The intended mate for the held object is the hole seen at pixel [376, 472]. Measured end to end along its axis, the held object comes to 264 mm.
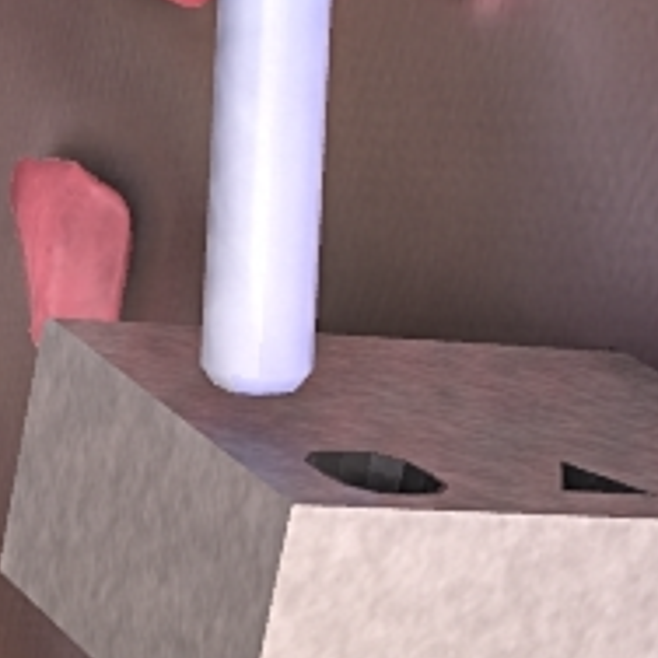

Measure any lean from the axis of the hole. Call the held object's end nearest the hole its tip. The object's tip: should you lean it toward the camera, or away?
away

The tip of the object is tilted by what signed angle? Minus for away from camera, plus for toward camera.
+4°

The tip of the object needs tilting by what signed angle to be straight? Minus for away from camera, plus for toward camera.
-4°

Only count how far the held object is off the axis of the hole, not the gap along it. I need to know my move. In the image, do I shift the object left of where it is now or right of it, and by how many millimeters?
Right of it, 9.1 mm

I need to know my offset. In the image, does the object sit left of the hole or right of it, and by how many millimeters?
Left of it, 9.1 mm

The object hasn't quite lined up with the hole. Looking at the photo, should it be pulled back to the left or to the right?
It should be pulled back to the right.

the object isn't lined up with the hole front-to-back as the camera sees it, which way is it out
back, away from the camera

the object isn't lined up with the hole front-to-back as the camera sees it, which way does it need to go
forward, toward the camera

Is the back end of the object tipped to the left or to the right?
left
